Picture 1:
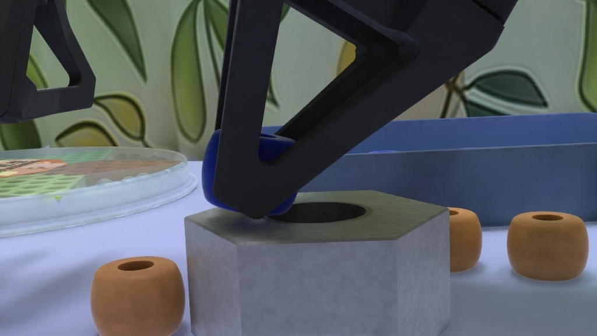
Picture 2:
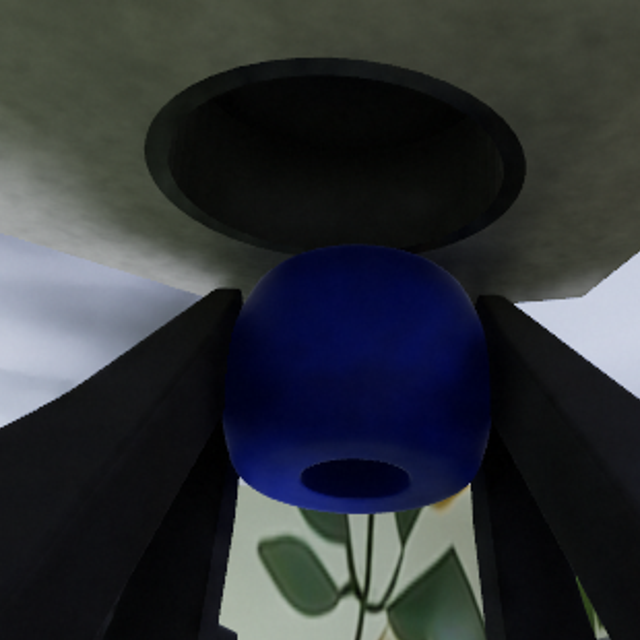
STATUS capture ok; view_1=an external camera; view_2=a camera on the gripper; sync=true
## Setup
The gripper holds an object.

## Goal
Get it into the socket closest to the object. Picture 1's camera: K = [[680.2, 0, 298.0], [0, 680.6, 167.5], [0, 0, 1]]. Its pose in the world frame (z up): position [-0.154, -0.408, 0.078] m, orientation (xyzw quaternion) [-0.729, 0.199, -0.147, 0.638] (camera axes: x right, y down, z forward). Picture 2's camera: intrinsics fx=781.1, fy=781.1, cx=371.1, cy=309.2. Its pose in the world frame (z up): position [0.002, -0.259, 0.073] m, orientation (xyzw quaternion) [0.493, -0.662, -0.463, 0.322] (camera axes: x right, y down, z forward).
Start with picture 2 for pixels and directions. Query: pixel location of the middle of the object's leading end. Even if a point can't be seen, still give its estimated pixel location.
(360, 302)

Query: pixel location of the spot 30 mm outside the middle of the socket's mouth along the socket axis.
(318, 520)

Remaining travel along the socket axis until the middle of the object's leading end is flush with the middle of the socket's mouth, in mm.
3.5 mm

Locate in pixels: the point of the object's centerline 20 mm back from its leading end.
(355, 469)

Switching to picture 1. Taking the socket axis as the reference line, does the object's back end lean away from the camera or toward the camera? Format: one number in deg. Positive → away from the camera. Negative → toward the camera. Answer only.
1

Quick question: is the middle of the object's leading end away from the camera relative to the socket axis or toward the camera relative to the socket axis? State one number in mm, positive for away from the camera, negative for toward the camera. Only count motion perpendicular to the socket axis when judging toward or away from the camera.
-5.2

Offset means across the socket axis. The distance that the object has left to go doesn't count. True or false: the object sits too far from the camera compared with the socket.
False

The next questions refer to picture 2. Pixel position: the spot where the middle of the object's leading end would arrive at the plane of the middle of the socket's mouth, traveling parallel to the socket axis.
(361, 274)

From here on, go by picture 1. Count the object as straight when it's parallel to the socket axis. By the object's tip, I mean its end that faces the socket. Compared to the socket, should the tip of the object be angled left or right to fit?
Right.

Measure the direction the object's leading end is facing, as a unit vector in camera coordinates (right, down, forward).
[-0.16, 0.98, 0.12]

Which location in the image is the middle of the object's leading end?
(246, 206)

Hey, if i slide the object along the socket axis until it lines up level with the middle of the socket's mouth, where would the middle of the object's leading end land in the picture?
(247, 218)

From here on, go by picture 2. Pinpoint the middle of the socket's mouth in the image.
(336, 181)

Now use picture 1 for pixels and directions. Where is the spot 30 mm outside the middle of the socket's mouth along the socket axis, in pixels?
(312, 110)

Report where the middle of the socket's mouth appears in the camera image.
(315, 211)

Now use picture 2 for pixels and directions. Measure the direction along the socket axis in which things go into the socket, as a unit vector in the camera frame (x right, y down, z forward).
[0.03, -0.93, 0.36]

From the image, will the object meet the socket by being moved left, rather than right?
Yes

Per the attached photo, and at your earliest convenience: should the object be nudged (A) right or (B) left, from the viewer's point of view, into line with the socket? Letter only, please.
B
